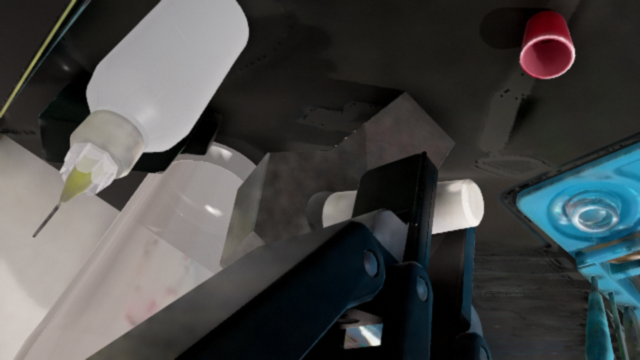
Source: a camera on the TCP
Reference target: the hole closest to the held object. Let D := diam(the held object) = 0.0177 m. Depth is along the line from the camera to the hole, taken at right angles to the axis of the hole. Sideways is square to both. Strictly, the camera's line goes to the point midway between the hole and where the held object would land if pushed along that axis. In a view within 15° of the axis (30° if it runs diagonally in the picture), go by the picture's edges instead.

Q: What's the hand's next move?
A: Swing the held object's rear end 25° toward the top of the picture and 5° to the near side, pivoting on its leading end. Move the held object 1.2 mm toward the top of the picture and 2.6 mm to the far side. Then slide it straight in.
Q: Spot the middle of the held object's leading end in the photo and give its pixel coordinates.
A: (339, 221)
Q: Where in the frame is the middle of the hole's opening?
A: (334, 220)
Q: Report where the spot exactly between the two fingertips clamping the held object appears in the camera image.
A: (418, 194)
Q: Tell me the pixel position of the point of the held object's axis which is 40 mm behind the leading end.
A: (459, 204)
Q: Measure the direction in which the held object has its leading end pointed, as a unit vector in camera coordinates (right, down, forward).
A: [-0.77, 0.16, 0.62]
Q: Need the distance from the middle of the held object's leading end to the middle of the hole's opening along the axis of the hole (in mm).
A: 4.2 mm
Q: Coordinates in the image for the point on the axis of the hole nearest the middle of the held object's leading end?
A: (341, 214)
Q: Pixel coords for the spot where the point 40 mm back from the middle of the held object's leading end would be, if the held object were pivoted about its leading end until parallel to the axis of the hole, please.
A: (421, 152)
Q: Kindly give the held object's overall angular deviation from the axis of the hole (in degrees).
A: 25°
